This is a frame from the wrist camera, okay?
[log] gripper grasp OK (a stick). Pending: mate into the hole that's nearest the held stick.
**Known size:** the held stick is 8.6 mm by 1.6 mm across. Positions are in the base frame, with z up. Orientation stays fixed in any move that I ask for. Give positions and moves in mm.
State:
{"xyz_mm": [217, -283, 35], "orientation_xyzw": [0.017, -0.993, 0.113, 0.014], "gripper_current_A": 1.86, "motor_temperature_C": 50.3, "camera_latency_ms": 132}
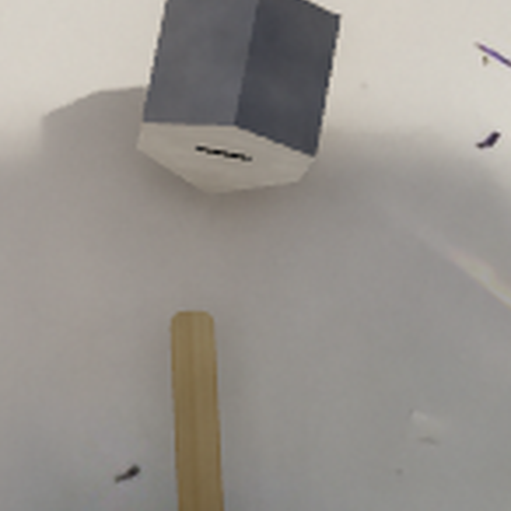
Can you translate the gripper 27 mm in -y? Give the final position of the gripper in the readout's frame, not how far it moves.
[217, -310, 35]

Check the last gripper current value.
1.86 A
